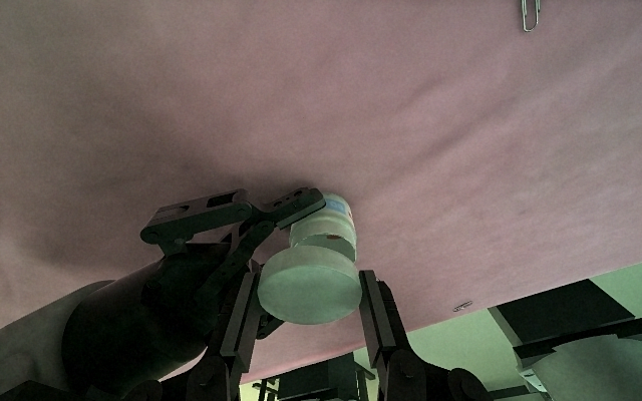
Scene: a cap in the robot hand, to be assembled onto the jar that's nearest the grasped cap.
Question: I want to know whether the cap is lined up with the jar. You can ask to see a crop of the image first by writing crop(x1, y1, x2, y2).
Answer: crop(210, 170, 400, 360)
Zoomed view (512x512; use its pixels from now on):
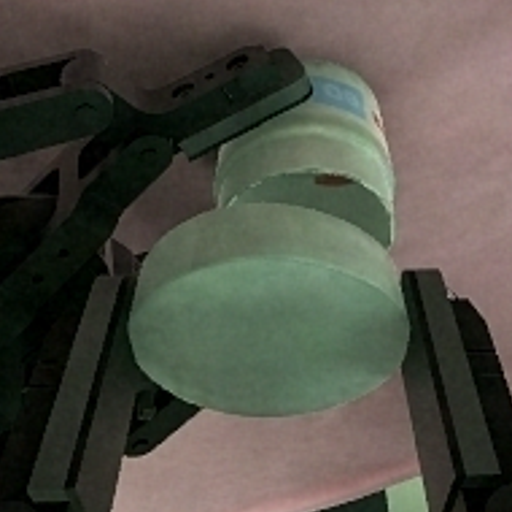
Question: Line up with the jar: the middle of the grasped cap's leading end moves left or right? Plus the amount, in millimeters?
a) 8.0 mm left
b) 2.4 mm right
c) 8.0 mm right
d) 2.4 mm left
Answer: c
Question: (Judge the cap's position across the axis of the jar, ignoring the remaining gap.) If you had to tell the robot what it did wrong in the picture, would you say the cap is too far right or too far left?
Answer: I'd say it's too far left.
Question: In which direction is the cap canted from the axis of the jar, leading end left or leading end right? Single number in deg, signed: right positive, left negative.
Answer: 0
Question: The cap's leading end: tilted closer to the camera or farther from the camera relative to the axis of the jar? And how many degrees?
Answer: 0°
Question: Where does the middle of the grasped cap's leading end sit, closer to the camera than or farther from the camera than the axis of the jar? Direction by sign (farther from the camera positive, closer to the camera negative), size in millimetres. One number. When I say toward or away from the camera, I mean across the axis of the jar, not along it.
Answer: -7.9
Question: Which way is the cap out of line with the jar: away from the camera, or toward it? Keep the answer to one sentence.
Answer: It is out of line toward the camera.
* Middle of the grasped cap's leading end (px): (269,289)
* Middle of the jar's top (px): (304,235)
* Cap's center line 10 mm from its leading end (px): (268,333)
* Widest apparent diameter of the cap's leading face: 258 px
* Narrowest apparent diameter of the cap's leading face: 162 px
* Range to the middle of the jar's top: 14.7 cm
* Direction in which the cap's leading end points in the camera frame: [-0.02, -0.56, 0.83]
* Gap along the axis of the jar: 21.5 mm
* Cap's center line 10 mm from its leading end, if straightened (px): (268,333)
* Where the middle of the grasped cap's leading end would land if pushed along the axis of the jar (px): (272,213)
